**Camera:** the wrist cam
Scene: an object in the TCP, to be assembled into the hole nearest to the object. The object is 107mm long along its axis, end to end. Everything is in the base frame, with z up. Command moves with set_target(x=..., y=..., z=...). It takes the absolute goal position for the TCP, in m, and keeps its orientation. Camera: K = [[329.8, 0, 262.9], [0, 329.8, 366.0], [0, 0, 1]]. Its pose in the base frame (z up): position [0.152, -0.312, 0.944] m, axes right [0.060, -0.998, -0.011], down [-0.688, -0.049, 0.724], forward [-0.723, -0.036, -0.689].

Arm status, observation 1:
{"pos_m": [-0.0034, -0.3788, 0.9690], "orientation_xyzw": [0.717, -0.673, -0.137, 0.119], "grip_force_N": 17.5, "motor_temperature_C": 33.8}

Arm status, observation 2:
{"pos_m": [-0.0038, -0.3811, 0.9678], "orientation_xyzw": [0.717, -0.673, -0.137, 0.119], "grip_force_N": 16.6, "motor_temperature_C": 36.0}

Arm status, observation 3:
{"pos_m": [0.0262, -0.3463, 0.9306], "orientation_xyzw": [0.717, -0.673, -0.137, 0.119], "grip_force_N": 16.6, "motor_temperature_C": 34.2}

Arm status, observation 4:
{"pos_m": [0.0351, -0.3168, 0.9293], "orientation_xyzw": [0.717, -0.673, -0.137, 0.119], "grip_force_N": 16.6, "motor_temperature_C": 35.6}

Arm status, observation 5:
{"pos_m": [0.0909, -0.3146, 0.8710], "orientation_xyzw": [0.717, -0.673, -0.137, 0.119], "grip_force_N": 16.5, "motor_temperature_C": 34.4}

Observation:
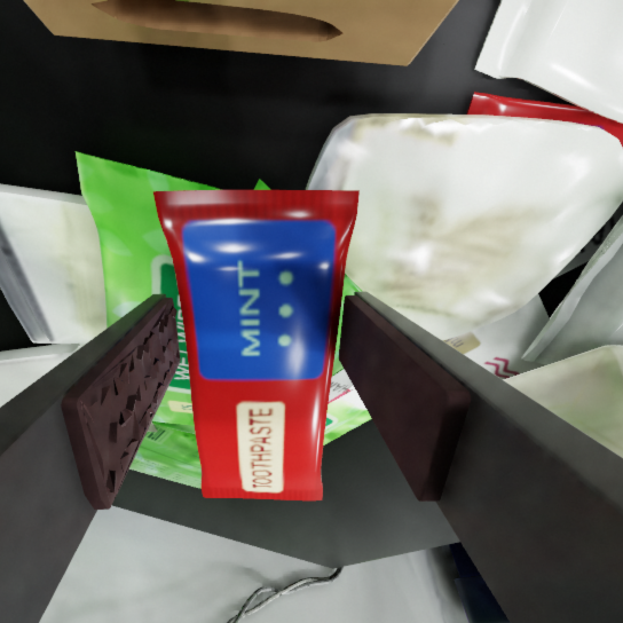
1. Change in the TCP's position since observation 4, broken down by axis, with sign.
[0.0558, 0.0022, -0.0583]
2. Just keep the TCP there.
set_target(x=0.0909, y=-0.3146, z=0.8710)
